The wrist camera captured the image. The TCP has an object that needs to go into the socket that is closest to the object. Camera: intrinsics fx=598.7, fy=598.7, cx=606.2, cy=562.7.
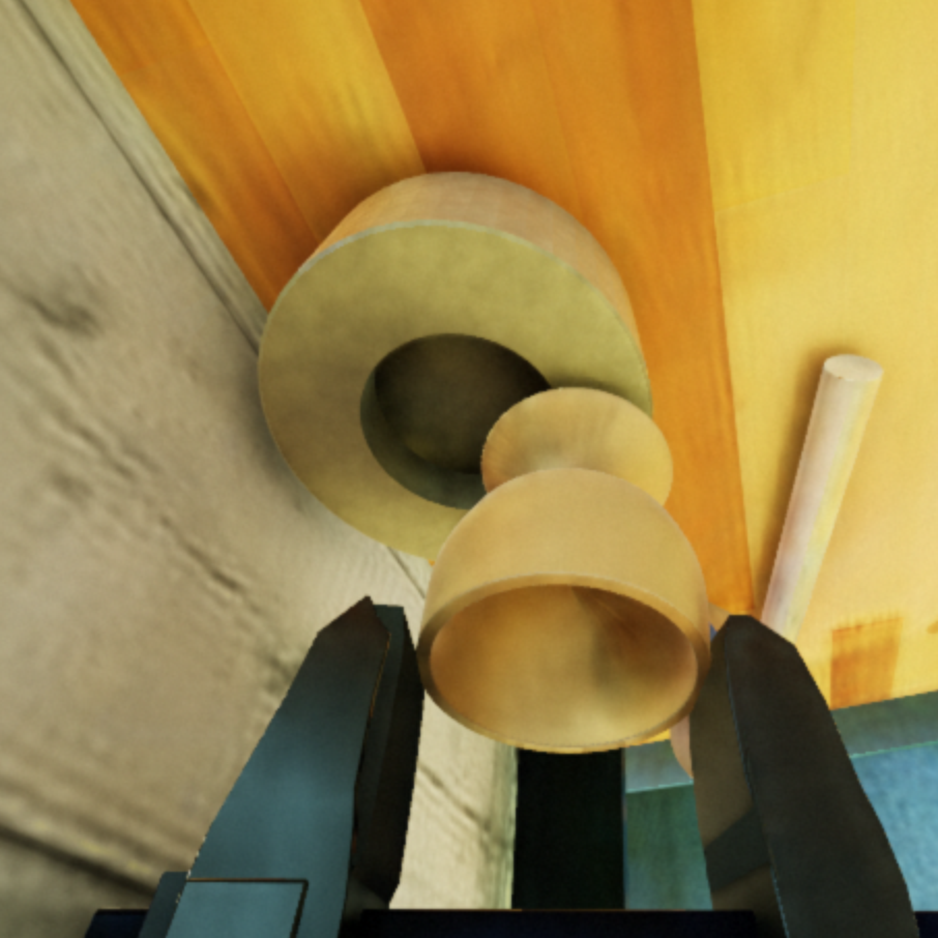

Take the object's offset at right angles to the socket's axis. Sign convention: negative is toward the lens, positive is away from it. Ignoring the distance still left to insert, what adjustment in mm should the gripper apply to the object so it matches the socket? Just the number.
-5.7
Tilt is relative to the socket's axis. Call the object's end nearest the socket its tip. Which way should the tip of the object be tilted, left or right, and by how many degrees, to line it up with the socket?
Left, 4 degrees
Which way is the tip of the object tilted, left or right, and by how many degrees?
Right, 4 degrees
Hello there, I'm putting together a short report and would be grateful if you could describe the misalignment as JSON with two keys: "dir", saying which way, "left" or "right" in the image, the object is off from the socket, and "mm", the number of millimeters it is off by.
{"dir": "right", "mm": 25.4}
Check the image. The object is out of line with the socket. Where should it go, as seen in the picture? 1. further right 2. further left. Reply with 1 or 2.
2
